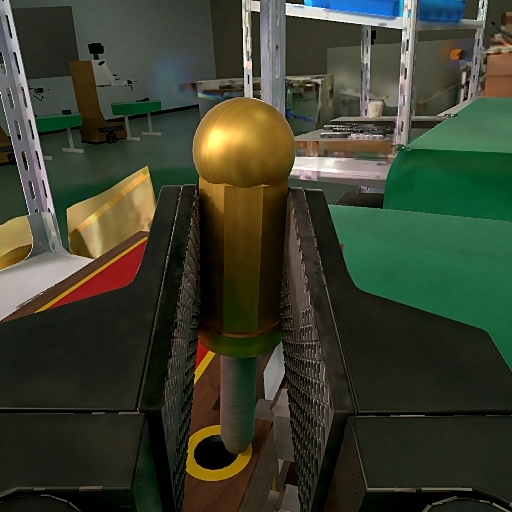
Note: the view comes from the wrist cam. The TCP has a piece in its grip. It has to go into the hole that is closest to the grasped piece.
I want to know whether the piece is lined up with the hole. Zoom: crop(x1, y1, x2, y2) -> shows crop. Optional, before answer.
crop(110, 282, 340, 512)
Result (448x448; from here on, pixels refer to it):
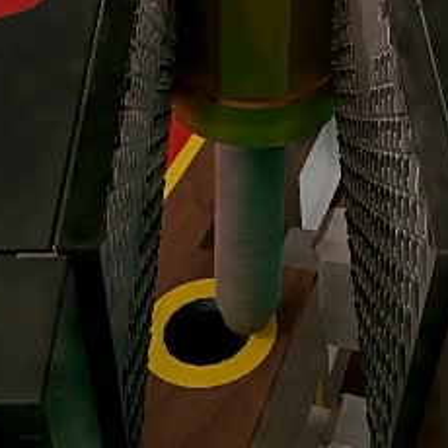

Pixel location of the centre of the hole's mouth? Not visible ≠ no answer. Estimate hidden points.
[207, 329]

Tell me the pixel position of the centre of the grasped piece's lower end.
[247, 319]

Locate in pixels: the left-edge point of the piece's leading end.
[220, 321]

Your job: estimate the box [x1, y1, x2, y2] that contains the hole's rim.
[169, 300, 246, 360]

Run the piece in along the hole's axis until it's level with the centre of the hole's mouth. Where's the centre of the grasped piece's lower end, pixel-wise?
[247, 327]

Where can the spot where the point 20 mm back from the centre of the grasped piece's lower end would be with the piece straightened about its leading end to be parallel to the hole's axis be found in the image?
[229, 140]

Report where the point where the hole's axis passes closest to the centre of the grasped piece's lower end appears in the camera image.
[206, 321]

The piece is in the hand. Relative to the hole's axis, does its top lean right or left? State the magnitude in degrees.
5.2° right

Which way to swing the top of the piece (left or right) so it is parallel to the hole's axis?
Left

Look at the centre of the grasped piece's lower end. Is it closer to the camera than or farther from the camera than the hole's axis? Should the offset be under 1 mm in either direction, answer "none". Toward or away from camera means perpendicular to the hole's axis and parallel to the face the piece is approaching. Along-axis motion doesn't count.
none

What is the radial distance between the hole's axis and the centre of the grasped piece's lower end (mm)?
3.8
